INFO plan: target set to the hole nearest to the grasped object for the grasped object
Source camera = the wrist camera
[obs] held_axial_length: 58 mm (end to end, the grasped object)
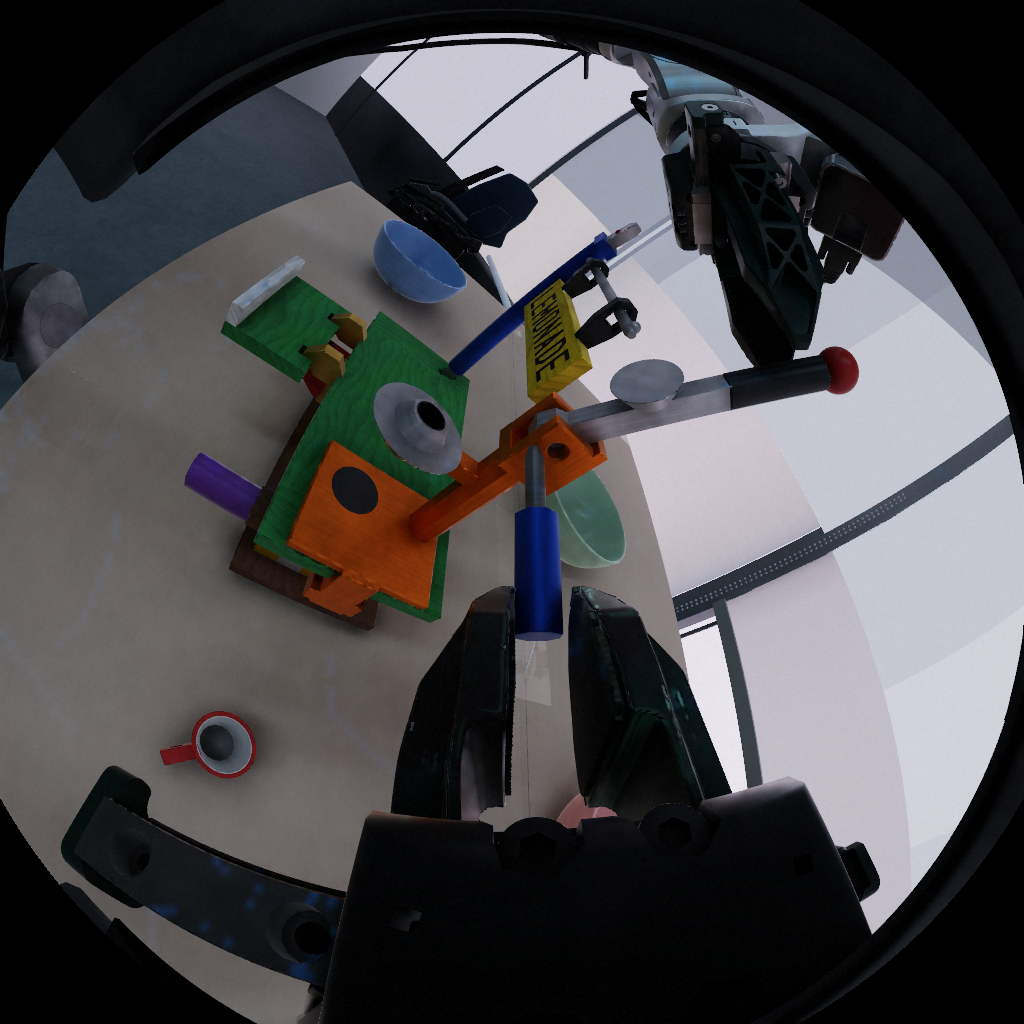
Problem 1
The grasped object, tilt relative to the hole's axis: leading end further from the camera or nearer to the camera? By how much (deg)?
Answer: Nearer, 10.3°

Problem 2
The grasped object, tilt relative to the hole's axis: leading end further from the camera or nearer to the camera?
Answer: Nearer

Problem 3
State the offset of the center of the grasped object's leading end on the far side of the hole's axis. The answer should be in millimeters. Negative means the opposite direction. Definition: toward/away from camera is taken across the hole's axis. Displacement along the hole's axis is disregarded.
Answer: -3.2

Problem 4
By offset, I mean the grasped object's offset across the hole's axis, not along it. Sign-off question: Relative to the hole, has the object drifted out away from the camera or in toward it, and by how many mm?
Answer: In toward the camera, 3.2 mm

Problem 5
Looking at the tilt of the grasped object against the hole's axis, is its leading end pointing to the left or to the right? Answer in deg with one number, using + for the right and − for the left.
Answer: 0.8

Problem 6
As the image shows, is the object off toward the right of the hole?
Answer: No

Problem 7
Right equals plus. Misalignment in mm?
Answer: -7.3 mm
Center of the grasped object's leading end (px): [534, 448]
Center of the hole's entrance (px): [557, 452]
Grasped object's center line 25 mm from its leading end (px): [536, 518]
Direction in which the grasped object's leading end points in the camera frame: [0.01, -0.88, 0.48]
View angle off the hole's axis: 42.7°
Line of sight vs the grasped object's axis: 52.2°

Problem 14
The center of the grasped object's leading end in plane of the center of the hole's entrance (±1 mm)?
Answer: Yes
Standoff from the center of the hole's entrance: 0.9 mm
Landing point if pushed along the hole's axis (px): [533, 446]
